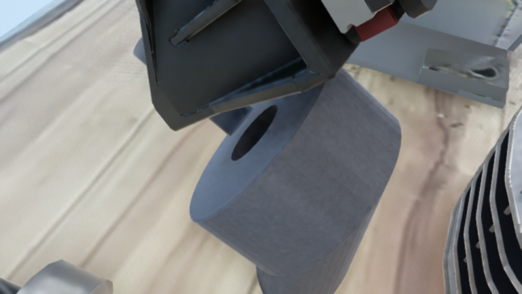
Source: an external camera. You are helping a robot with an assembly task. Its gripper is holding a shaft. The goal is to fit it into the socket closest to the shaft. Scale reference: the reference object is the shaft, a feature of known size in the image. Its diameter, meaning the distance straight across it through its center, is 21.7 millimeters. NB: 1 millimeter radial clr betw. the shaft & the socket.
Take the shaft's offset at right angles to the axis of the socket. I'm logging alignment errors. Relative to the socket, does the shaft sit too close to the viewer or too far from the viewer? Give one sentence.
It sits too far from the viewer.
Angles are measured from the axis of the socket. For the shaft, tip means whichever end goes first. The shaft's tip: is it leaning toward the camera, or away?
toward
